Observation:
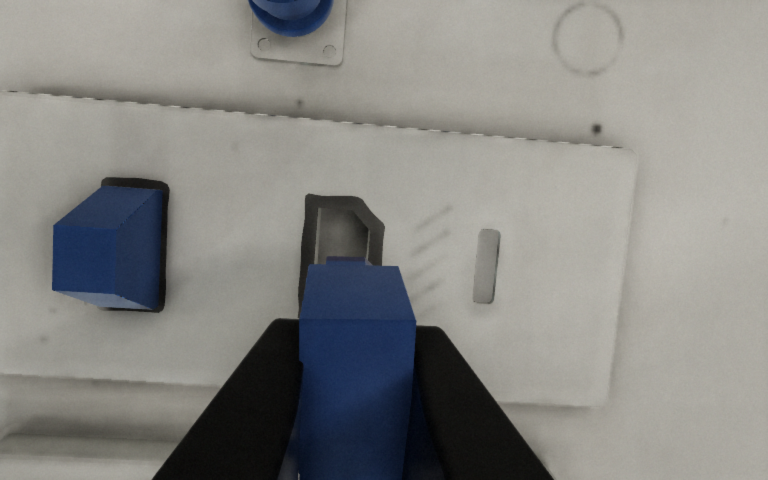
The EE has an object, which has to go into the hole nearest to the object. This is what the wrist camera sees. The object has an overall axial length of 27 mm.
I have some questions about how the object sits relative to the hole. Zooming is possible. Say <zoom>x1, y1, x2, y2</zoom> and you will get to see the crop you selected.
<zoom>200, 150, 510, 460</zoom>
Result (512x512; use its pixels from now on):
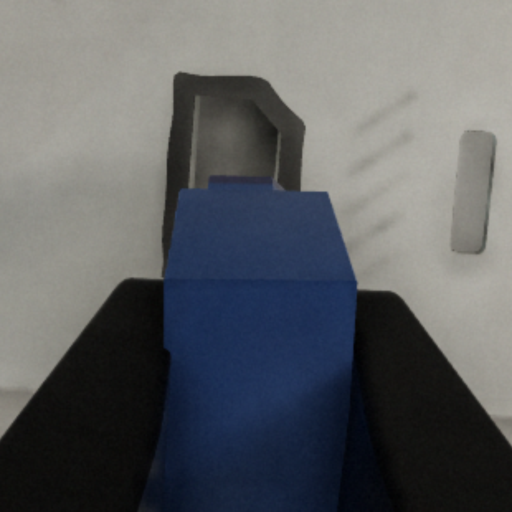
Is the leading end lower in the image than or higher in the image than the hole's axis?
lower
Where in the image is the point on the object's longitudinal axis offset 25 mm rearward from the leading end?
(255, 411)
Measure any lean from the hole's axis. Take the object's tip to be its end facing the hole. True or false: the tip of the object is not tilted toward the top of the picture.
False
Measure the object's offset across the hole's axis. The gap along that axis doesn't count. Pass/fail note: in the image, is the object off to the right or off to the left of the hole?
Off to the right
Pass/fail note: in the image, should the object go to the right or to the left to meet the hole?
To the left
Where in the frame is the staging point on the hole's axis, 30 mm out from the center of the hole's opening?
(224, 233)
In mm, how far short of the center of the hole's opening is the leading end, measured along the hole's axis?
Can't tell exactly when looking along the axis: roughly 10 to 21 mm. A side view would help.
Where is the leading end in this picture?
(248, 259)
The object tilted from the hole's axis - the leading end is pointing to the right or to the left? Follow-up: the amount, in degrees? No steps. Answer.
left, 1 degree
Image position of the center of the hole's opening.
(233, 181)
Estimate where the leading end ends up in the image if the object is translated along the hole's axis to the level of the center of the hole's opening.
(249, 230)
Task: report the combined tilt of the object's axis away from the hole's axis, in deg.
11 degrees
